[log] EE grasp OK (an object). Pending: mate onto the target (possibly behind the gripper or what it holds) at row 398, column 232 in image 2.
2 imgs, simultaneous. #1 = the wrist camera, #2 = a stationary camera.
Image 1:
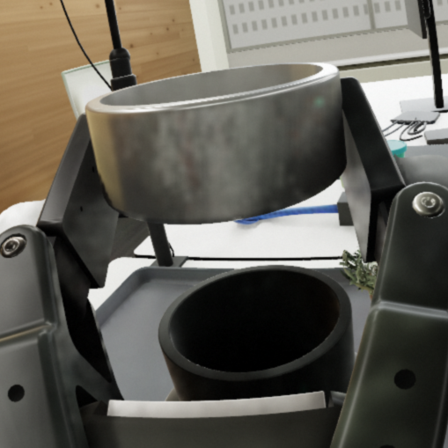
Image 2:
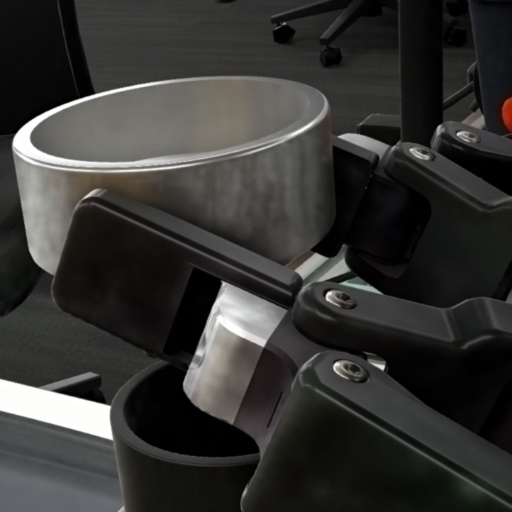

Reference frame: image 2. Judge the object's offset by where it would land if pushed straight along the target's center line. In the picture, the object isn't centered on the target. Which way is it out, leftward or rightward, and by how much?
Leftward, 5.9 mm
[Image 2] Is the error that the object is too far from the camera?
Yes
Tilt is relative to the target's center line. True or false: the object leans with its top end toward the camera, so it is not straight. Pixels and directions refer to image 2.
False
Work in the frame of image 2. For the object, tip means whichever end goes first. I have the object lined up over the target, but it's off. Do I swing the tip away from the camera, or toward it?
Away from the camera.
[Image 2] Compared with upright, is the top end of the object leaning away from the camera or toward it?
away
